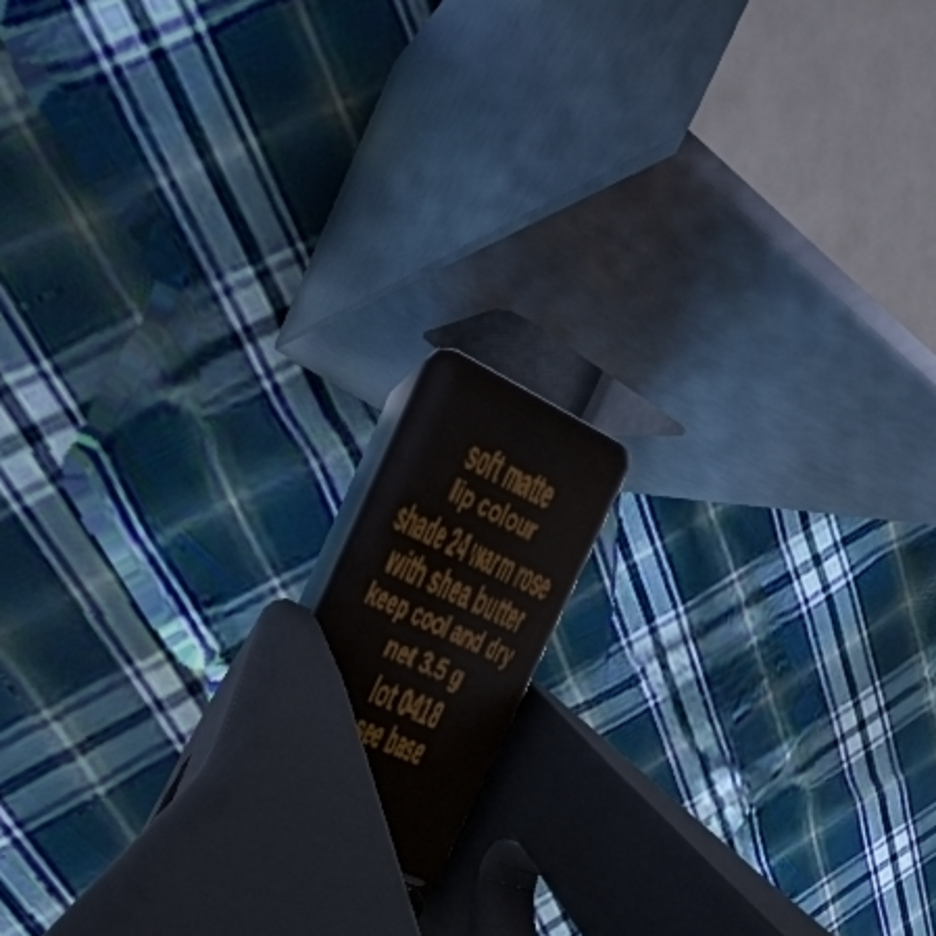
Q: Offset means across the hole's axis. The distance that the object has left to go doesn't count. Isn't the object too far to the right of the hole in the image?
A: No
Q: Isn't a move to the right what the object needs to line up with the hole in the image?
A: Yes
